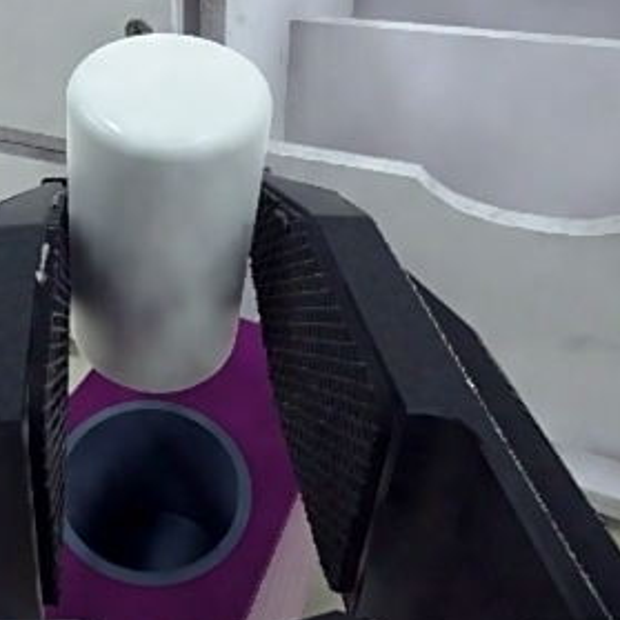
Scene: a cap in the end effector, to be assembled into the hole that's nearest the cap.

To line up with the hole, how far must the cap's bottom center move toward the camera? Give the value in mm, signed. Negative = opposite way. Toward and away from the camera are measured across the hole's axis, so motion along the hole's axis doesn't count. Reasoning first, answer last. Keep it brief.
Bottom at [152, 318], hole at [149, 481]
Gap along the axis ≈ 19.0 mm
Pushed straight in, it lands at [156, 412]
Its miss has a component of 68.5 px away from the camera
Scale that way ≈ 5.75 px/mm
Offset = 68.5 / 5.75 = 11.9 mm
Answer: 11.9
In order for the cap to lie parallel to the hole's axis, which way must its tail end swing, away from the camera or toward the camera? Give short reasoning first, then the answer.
Bottom at [152, 318]
30 mm back along its center line: [163, 164]
If it were straight, that would be at [145, 138]
The difference has a component of 22.6 px toward the camera
At about 3.91 px/mm, that's 22.6 / 3.91 = 5.8 mm
Its tail end leans asin(5.8 / 30) = 11° that way, so its bottom points away from the camera
Answer: away
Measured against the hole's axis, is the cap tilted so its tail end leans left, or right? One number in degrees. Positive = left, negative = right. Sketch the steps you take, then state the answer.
Bottom at [152, 318]
30 mm back along its center line: [163, 164]
If it were straight, that would be at [145, 138]
The difference has a component of 16.2 px right
At about 8.02 px/mm, that's 16.2 / 8.02 = 2.0 mm
Its tail end leans asin(2.0 / 30) = 4° that way, so its bottom points left
Answer: -4
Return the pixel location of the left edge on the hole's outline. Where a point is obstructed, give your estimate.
[60, 482]
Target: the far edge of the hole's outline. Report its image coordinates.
[146, 408]
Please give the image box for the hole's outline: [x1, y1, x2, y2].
[60, 408, 239, 572]
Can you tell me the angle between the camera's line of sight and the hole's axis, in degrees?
37
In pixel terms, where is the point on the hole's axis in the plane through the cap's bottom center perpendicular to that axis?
[143, 382]
